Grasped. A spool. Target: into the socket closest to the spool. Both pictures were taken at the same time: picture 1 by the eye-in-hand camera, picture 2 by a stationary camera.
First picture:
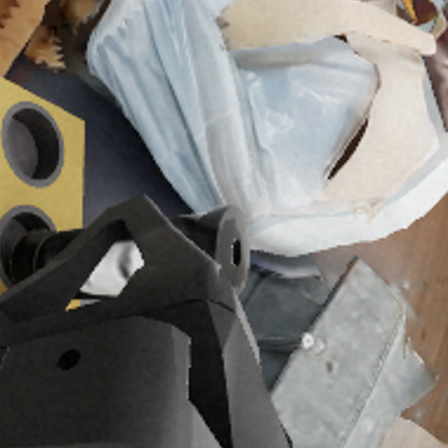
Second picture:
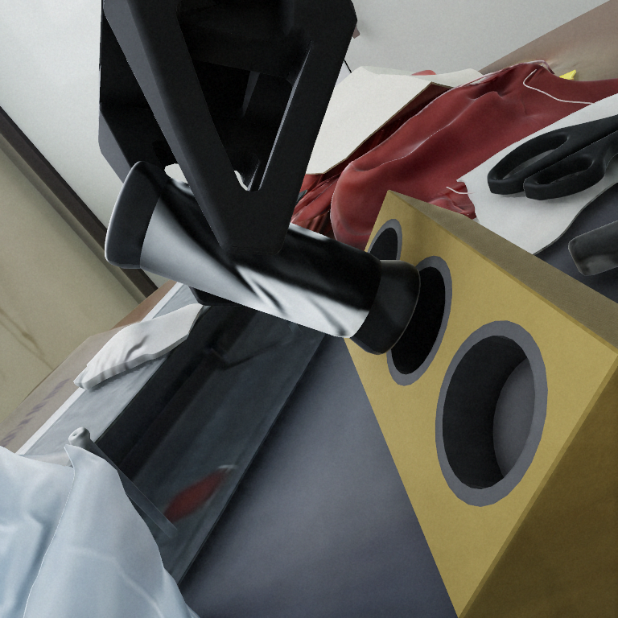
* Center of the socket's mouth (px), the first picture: [29, 250]
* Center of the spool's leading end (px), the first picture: [37, 266]
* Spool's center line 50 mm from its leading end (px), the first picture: [143, 260]
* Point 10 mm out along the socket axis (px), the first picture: [48, 249]
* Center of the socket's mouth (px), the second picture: [415, 320]
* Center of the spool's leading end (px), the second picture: [397, 310]
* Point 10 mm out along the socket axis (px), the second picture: [384, 311]
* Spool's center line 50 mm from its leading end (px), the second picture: [238, 252]
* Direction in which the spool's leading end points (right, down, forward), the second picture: [0.92, 0.32, 0.24]
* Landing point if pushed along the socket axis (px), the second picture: [408, 313]
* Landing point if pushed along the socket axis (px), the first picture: [30, 267]

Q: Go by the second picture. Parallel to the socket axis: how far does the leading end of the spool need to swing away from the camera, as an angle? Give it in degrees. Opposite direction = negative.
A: -0.4

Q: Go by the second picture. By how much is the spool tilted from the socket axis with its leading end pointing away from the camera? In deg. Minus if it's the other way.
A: 0.4

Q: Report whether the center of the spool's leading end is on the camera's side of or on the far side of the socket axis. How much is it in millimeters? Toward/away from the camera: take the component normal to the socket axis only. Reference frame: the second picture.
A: Far side, 6.3 mm

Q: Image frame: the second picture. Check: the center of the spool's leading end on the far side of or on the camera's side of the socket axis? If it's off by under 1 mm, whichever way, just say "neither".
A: Far side

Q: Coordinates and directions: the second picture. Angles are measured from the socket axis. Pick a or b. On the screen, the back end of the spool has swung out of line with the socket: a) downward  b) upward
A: b

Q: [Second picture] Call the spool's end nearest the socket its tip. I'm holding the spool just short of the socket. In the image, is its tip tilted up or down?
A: Down

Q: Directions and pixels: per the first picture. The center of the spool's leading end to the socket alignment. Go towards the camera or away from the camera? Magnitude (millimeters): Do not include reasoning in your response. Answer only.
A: Away, 0.4 mm
